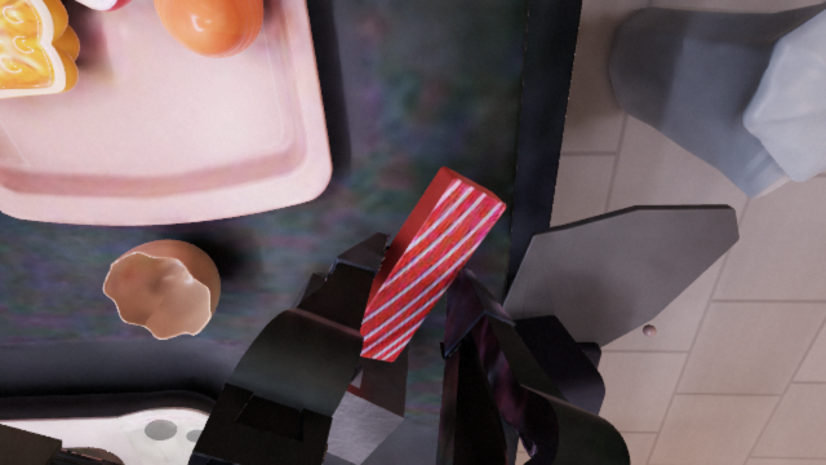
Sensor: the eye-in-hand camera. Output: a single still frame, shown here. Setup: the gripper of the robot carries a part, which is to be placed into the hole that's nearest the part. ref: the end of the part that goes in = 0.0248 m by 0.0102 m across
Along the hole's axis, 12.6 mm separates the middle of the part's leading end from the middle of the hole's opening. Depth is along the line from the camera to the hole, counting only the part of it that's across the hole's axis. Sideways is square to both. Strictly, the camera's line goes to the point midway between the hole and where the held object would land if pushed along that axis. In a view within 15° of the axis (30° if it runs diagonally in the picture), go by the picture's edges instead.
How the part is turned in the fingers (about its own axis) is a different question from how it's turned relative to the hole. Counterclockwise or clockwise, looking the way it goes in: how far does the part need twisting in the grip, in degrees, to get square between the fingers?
clockwise, 18.6 degrees
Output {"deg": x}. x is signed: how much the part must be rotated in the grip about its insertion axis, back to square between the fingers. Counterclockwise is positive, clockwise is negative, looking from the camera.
{"deg": -18.6}
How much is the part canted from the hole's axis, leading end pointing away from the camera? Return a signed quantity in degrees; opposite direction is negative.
-8.1
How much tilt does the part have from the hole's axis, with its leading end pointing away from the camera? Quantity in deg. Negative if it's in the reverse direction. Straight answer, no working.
-8.1
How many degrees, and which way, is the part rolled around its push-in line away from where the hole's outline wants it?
21.5° counterclockwise.
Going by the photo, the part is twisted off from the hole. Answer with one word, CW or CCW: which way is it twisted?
CCW
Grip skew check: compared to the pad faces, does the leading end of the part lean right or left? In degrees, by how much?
5.9° left
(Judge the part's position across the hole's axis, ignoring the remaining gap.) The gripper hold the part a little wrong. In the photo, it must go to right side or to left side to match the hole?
Left side
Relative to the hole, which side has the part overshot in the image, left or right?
Right
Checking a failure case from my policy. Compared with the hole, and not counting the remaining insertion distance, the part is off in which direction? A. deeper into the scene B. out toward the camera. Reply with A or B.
A
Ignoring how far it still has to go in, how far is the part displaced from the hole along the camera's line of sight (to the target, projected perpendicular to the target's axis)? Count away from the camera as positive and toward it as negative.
+3.0 mm
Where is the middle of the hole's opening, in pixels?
[333, 363]
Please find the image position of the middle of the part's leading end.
[363, 348]
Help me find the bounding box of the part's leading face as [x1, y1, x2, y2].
[331, 332, 393, 363]
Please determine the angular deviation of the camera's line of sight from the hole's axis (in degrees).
45.3
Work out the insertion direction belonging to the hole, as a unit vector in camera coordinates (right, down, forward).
[-0.54, 0.73, 0.43]
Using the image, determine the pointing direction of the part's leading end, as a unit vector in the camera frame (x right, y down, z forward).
[-0.53, 0.80, 0.29]
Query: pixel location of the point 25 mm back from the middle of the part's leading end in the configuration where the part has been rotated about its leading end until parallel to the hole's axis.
[397, 304]
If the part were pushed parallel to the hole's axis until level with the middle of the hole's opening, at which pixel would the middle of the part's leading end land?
[347, 368]
